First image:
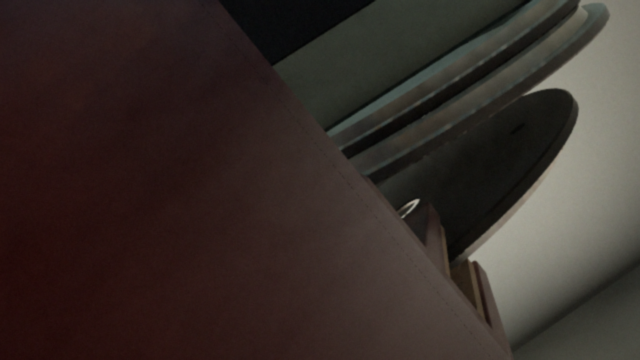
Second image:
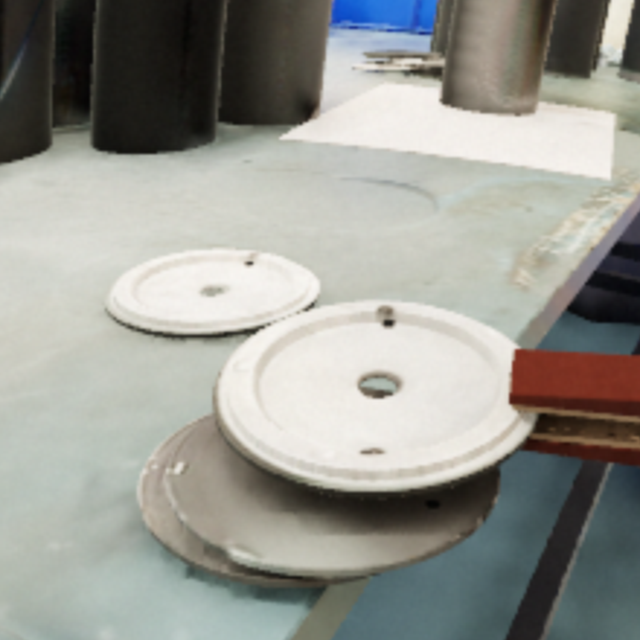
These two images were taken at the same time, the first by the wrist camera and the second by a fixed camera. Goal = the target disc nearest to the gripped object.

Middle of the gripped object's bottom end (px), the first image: (400, 212)
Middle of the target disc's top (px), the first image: (427, 118)
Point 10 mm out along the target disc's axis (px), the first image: (448, 153)
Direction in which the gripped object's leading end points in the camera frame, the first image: [-0.63, -0.77, -0.12]
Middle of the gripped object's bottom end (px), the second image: (377, 390)
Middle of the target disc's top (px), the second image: (333, 462)
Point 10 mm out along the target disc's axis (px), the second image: (333, 430)
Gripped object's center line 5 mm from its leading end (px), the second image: (377, 375)
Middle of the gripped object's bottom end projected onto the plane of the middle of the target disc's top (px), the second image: (376, 436)
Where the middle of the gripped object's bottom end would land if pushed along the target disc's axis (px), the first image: (367, 160)
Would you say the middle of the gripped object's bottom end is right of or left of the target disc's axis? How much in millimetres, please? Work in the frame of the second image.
12.2 mm right
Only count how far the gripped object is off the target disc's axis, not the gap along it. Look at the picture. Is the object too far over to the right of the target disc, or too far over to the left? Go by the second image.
right
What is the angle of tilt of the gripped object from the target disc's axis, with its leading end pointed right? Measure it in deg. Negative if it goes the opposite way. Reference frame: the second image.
2
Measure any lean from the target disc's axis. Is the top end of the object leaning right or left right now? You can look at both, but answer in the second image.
Left
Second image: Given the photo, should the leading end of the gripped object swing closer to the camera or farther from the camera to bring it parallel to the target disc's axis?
Closer
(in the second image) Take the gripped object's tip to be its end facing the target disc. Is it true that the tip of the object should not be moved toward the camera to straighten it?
No
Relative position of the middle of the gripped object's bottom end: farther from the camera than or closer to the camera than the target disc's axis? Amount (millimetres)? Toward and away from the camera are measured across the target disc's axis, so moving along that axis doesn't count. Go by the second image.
14.4 mm farther
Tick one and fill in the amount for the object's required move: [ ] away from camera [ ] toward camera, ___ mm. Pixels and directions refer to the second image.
Toward camera, 14.4 mm
